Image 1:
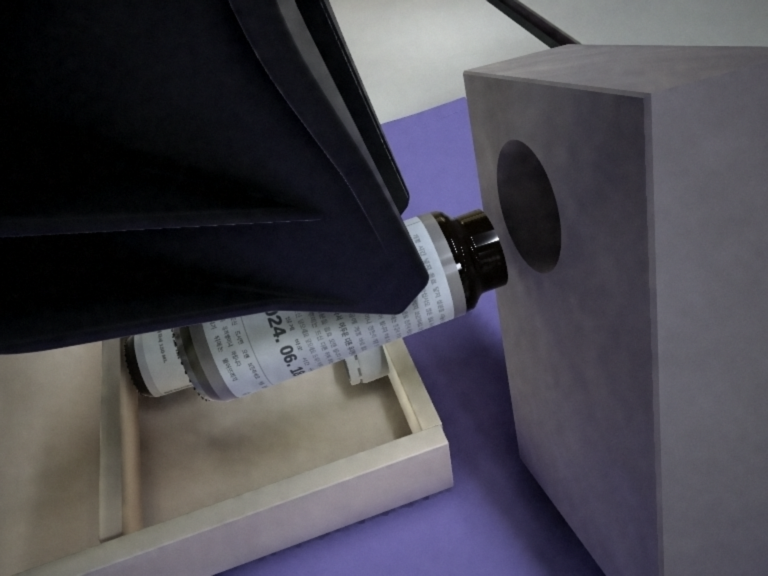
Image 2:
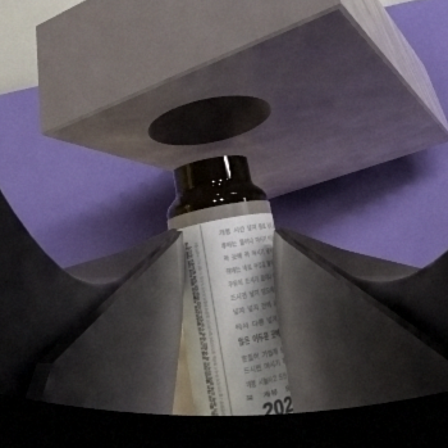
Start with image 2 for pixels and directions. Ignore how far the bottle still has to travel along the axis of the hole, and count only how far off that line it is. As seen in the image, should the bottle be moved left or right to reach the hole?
Right
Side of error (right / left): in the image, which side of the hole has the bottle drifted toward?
Left
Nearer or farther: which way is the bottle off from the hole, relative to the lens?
Farther
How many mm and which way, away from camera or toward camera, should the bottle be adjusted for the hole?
11.5 mm toward the camera.
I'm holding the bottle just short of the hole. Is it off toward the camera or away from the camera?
It's off away from the camera.
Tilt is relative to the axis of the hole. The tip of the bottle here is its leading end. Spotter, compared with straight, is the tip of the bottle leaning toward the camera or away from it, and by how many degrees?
Toward the camera, 6°
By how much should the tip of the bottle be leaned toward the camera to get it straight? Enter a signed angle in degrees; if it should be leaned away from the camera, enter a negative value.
-6°
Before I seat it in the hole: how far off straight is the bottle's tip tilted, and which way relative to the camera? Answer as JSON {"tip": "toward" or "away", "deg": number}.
{"tip": "toward", "deg": 6}
